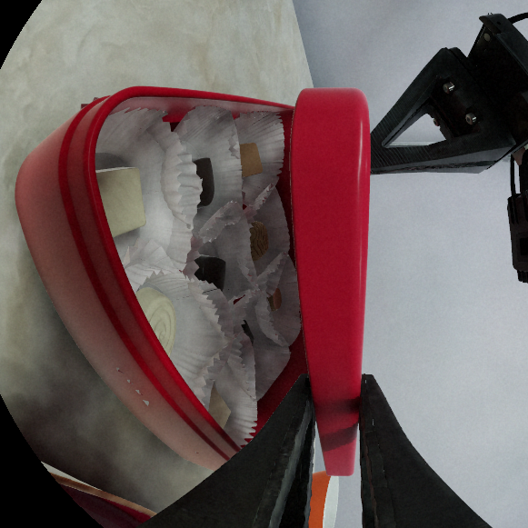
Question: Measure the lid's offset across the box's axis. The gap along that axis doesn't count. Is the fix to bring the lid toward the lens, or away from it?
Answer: Toward the lens, 21.8 mm.
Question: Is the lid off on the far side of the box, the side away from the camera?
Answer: Yes
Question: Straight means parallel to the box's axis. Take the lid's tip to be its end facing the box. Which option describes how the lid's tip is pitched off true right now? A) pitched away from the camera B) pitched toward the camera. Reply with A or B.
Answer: B
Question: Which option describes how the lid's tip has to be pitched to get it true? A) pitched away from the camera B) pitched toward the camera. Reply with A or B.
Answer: A
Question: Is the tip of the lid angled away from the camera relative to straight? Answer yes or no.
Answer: no
